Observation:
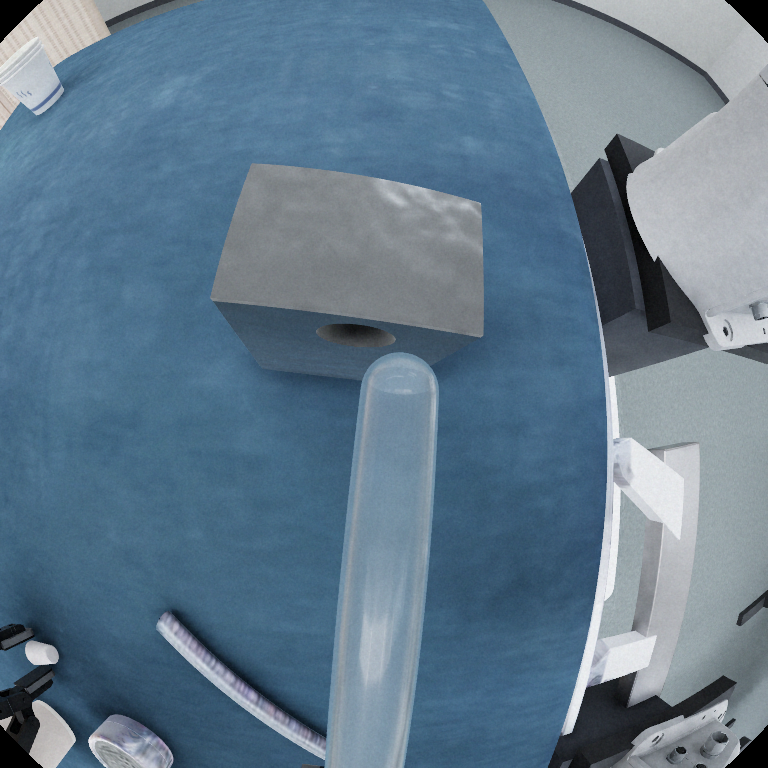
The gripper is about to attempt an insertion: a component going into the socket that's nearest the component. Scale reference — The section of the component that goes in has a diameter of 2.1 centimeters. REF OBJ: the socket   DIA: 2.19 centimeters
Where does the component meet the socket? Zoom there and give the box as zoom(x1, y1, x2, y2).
zoom(150, 160, 590, 600)
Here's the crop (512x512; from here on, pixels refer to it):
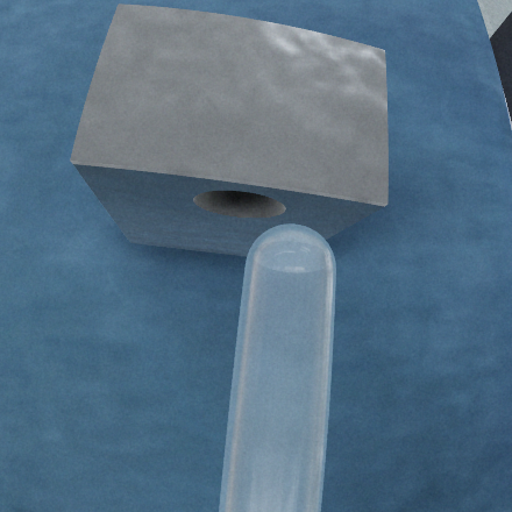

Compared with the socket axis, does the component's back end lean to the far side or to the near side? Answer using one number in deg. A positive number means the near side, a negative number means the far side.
13

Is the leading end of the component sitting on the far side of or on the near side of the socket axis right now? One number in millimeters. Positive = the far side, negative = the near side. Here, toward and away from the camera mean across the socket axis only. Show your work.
Leading end at (293, 228), socket at (239, 205)
Gap along the axis ≈ 3.7 mm
Pushed straight in, it lands at (294, 214)
Its miss has a component of 3.3 px to the far side
Scale that way ≈ 1.14 px/mm
Offset = 3.3 / 1.14 = 2.9 mm
=> 2.9

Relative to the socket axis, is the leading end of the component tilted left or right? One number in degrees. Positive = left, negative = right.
-1
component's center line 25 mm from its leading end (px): (285, 330)
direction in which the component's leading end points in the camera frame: [0.09, -0.92, 0.38]
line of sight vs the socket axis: 74°
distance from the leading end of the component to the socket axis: 13.7 mm
